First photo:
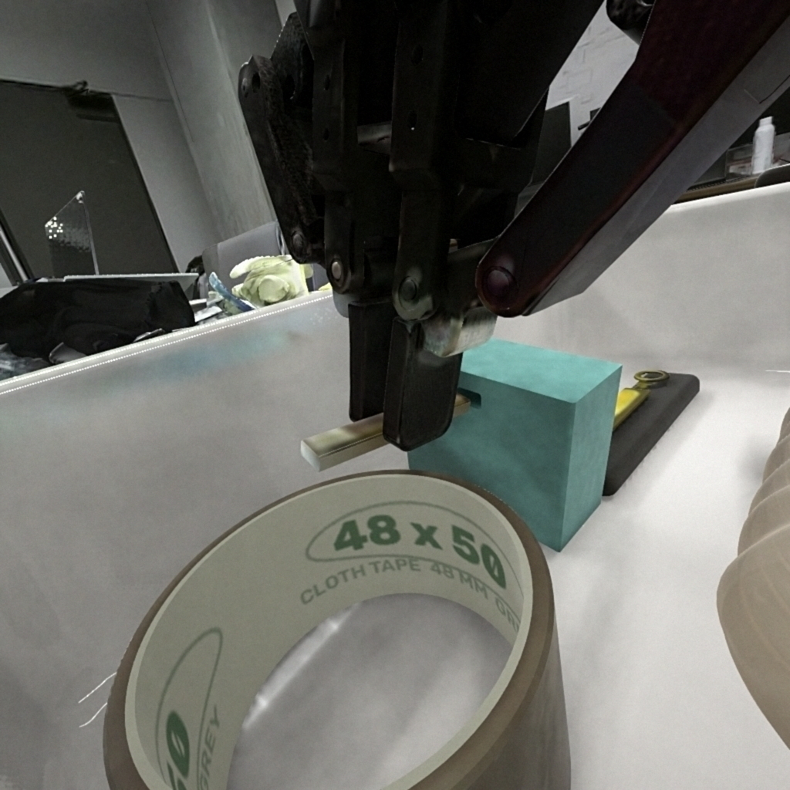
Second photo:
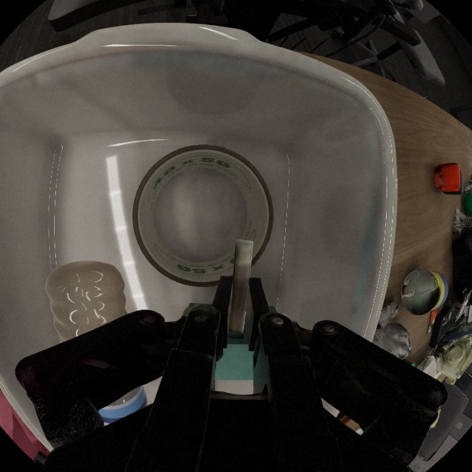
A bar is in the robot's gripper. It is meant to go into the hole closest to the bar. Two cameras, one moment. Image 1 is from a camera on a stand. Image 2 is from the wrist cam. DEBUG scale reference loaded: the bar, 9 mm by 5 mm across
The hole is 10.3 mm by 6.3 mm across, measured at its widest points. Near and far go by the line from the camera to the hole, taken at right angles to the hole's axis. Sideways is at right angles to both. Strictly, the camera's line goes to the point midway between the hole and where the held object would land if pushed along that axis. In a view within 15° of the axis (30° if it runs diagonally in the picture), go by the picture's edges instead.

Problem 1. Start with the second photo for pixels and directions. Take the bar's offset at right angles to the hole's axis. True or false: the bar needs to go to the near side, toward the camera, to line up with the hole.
False

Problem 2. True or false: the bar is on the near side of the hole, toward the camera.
True

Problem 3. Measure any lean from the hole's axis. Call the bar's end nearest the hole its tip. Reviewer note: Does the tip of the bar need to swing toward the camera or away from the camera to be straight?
The tip needs to swing 10° toward the camera.

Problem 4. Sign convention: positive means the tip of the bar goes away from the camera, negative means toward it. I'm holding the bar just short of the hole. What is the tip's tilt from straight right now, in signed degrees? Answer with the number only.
10

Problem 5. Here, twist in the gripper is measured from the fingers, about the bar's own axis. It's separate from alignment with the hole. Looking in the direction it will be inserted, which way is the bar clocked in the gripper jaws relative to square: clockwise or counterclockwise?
Clockwise

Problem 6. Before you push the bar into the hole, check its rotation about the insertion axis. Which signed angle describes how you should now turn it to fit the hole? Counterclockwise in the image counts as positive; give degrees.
+11°

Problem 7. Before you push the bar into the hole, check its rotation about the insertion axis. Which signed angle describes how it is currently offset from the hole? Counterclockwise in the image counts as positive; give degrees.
-11°

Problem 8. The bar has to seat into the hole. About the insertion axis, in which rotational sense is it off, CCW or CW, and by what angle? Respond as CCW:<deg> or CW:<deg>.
CW:11
